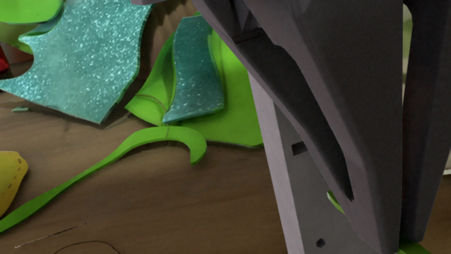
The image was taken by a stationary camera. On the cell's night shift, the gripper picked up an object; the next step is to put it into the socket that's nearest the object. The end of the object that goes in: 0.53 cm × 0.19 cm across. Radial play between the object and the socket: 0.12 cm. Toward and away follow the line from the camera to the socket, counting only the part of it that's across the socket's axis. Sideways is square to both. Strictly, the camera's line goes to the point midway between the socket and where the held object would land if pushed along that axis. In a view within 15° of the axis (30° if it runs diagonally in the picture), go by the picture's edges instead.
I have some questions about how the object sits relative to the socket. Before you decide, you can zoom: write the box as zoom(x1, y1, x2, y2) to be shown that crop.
zoom(260, 120, 360, 220)
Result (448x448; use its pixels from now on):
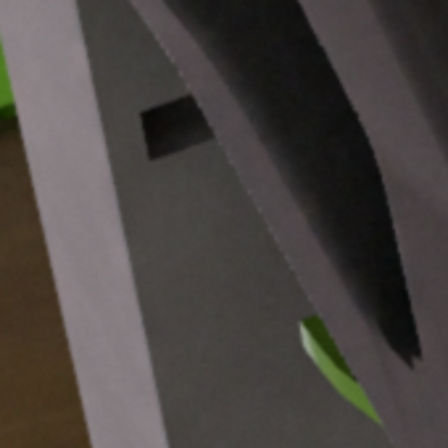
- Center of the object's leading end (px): (314, 328)
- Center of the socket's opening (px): (191, 120)
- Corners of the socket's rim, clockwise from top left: (139, 112), (233, 78), (242, 128), (149, 162)
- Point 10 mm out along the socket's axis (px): (250, 176)
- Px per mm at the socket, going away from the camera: 11.2
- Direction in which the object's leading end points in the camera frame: [-0.36, -0.24, 0.90]
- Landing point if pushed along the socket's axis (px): (176, 189)
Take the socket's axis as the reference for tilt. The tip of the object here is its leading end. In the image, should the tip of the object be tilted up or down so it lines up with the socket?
up
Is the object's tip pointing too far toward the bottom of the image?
Yes
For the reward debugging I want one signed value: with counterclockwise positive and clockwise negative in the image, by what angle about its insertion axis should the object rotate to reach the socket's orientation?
4°
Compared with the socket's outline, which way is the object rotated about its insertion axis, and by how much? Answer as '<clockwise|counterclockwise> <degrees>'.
clockwise 4
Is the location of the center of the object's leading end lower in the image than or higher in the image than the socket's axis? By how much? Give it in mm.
4.4 mm lower
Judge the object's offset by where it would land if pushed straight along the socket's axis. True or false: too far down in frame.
True
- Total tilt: 8°
